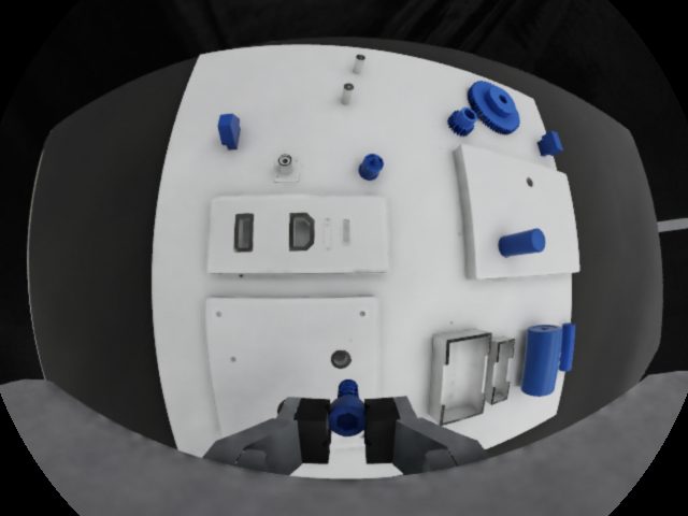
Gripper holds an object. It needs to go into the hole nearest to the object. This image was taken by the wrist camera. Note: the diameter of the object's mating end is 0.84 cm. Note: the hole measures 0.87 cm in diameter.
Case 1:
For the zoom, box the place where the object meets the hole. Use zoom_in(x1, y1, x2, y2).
zoom_in(290, 300, 410, 420)
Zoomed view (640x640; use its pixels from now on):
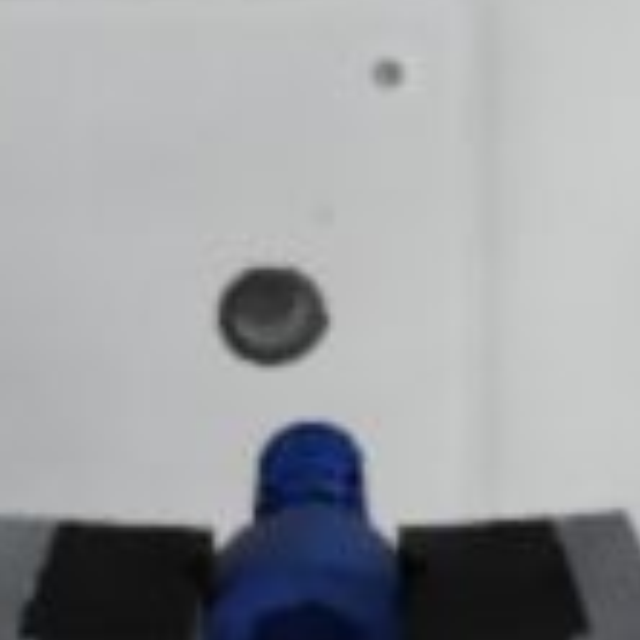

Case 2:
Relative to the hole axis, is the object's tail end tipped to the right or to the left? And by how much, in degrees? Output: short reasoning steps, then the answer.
Leading end at [311, 464]
20 mm back along its center line: [307, 583]
If it were straight, that would be at [354, 578]
The difference has a component of 45.1 px to the left
At about 15.16 px/mm, that's 45.1 / 15.16 = 3.0 mm
Its tail end leans asin(3.0 / 20) = 9° that way, so its leading end points to the right
Final answer: 9 deg left

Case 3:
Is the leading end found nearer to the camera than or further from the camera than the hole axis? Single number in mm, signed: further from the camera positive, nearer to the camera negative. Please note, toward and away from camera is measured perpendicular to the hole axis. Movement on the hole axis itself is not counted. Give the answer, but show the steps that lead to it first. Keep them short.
Leading end at [311, 464], hole at [272, 316]
Gap along the axis ≈ 52.6 mm
Pushed straight in, it lands at [246, 286]
Its miss has a component of 37.5 px nearer to the camera
Scale that way ≈ 7.95 px/mm
Offset = 37.5 / 7.95 = 4.7 mm
Final answer: -4.7

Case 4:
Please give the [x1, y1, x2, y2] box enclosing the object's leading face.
[258, 418, 363, 508]

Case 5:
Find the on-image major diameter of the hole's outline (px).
76

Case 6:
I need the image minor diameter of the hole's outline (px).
69

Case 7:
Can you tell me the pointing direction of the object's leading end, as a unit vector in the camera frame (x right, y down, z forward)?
[0.03, 0.08, 1.00]

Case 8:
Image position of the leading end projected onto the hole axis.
[347, 504]
